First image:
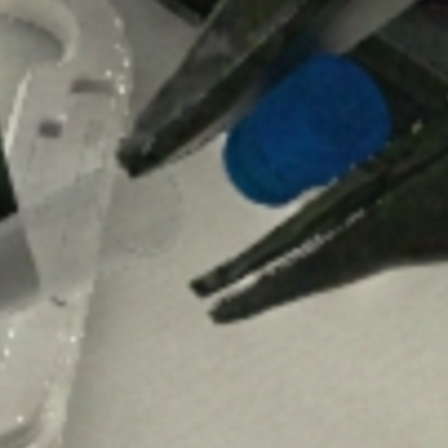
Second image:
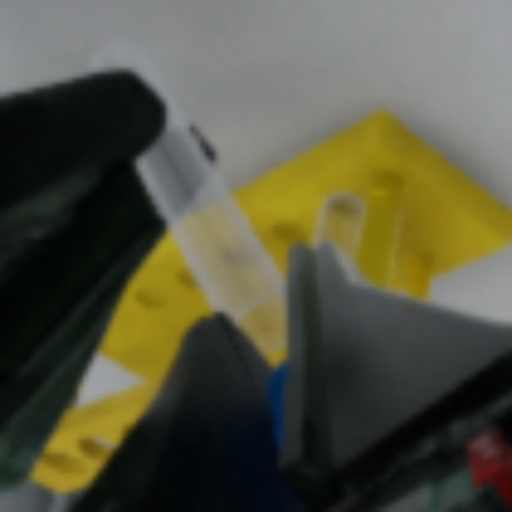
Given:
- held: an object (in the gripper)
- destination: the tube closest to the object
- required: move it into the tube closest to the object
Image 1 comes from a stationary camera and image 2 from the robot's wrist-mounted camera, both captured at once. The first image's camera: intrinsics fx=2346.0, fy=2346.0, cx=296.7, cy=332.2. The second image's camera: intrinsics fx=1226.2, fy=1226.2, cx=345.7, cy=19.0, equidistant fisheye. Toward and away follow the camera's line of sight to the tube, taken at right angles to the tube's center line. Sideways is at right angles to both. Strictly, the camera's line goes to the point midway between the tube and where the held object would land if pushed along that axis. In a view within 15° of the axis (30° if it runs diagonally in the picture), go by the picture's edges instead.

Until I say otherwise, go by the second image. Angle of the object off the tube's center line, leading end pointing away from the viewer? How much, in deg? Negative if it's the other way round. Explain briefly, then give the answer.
Leading end at (302, 375)
10 mm back along its center line: (322, 429)
If it were straight, that would be at (333, 427)
The difference has a component of 3.0 px toward the viewer
At about 4.13 px/mm, that's 3.0 / 4.13 = 0.7 mm
Its back end leans asin(0.7 / 10) = 4° that way, so its leading end points away from the viewer
Answer: 4
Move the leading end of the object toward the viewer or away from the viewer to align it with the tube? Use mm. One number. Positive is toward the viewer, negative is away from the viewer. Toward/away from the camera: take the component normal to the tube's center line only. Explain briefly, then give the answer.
The second image: leading end at (302, 375), tube at (266, 326)
The first image: leading end at (256, 168), tube at (141, 204)
Let g be the gap along the axis, d the offset away from the second image's camera, and s the offset to the right in the second image
s ≈ 0.7 mm
In the second image it looks 8.3 mm out along the axis: 0.78 g + 0.63 d = 8.3
In the first image it looks 13.6 mm out along the axis: 0.58 g - 0.8 d - 0.17 s = 13.6
Solving: g = 15.4 mm, d = -5.9 mm
Answer: -5.9
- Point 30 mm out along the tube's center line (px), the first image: (287, 134)
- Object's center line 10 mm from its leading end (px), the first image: (307, 131)
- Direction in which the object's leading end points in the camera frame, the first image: [-0.59, 0.35, 0.73]
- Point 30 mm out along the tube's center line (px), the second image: (356, 473)
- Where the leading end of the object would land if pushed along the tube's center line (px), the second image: (257, 302)
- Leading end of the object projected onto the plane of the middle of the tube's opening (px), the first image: (183, 202)
